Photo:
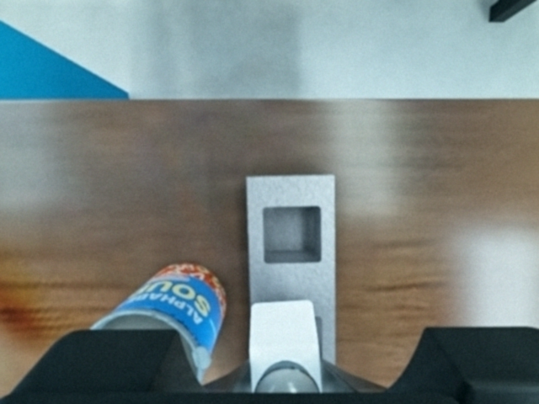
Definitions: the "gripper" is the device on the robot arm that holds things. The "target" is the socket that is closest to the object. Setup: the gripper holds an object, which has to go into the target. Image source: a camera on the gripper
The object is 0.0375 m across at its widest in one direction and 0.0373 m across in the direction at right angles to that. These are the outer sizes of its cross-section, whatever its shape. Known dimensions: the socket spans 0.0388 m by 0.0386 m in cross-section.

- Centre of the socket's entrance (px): [294, 343]
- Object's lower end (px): [283, 331]
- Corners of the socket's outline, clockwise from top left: [265, 317], [322, 316], [322, 369], [266, 370]
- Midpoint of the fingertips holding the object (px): [283, 366]
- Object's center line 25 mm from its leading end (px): [284, 350]
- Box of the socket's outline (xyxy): [265, 316, 322, 370]
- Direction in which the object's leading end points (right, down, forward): [0.03, 0.04, 1.00]
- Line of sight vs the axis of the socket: 32.1 deg
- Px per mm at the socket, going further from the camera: 1.4
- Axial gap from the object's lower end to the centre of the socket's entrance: 16.1 mm
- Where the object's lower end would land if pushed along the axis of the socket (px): [282, 318]
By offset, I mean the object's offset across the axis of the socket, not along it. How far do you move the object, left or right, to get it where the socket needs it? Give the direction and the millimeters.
6.1 mm right
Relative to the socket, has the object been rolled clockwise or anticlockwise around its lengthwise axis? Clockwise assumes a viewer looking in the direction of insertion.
Anticlockwise
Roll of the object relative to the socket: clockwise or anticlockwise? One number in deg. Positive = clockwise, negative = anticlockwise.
-2.6
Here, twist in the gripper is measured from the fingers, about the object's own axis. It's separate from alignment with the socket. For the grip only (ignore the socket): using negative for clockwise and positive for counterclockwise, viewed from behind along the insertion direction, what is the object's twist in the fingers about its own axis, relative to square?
3.0°
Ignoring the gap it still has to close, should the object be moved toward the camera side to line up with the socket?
No
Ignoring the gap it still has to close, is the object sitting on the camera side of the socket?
Yes
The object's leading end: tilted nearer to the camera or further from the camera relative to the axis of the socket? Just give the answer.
Further
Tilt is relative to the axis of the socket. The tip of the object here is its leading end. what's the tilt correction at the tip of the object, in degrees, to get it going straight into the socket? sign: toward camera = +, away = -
+7.6°
